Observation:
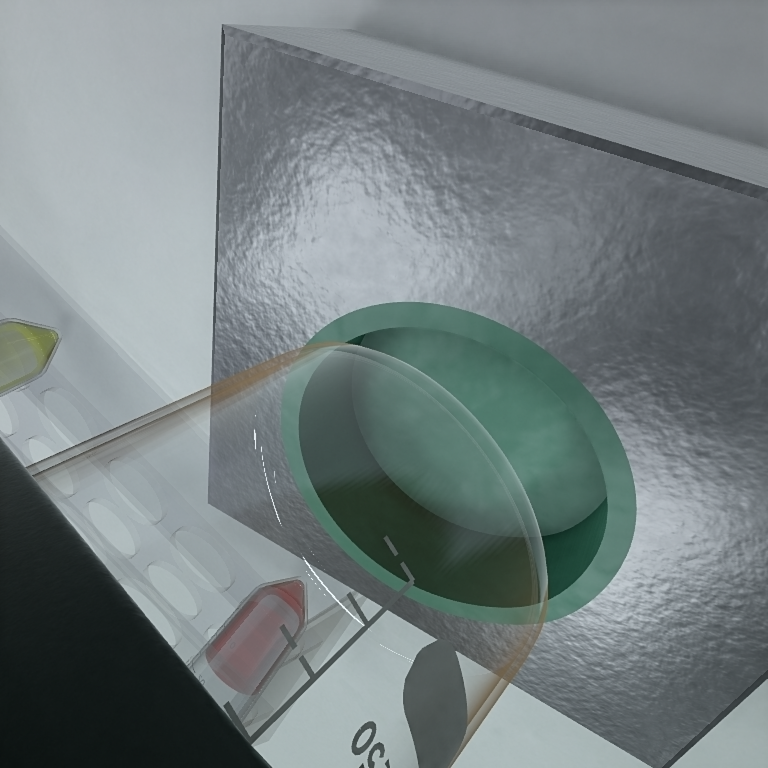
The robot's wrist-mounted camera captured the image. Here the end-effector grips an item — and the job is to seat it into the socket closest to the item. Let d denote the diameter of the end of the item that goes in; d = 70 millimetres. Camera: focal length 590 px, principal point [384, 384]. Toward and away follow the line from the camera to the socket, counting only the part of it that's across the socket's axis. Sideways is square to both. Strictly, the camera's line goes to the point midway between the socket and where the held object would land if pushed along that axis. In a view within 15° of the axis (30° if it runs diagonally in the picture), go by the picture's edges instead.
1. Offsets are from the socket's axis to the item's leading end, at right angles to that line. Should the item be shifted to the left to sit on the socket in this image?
No

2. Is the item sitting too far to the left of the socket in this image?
Yes

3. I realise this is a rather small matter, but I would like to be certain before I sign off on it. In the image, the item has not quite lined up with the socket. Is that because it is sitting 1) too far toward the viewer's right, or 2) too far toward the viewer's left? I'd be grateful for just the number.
2

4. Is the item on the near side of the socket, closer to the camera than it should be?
Yes

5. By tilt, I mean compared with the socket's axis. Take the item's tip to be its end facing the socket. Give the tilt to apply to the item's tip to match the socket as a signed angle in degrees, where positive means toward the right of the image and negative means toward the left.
-12°

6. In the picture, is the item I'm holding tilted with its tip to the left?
No

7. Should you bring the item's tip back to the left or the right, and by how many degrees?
The left, 12°
